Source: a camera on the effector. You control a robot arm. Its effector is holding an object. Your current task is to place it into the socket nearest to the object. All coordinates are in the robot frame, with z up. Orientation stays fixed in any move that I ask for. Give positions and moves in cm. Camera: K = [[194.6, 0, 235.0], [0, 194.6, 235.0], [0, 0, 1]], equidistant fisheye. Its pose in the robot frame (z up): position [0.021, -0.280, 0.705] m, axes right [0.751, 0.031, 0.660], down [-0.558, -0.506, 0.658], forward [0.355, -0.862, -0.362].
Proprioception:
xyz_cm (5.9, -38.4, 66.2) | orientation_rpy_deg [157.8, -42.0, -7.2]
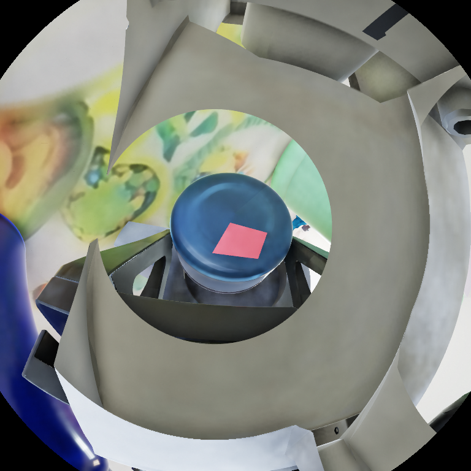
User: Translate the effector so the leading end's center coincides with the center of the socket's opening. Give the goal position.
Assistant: (5.5, -39.0, 67.8)
